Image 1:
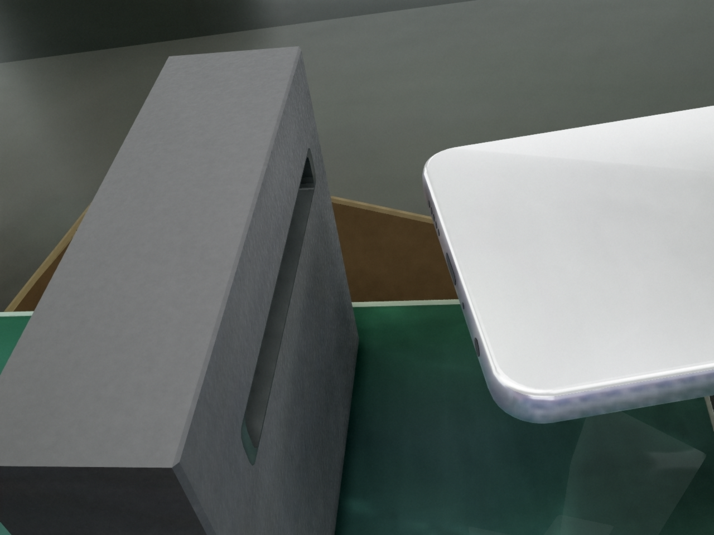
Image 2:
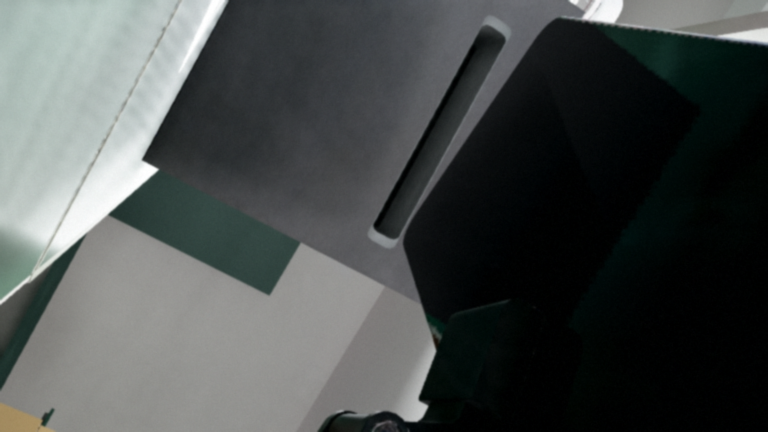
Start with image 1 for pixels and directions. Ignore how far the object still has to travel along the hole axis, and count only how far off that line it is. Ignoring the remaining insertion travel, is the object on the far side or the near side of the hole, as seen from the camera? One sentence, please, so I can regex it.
It is on the near side.
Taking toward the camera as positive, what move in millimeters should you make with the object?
-1.7 mm
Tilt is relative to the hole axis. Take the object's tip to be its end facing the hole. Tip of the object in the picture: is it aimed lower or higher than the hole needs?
lower
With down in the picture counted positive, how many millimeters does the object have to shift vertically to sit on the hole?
1.3 mm
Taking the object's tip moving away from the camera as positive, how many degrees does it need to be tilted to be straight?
11°
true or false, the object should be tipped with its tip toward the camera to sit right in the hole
false
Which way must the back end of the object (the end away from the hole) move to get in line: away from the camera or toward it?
Toward it
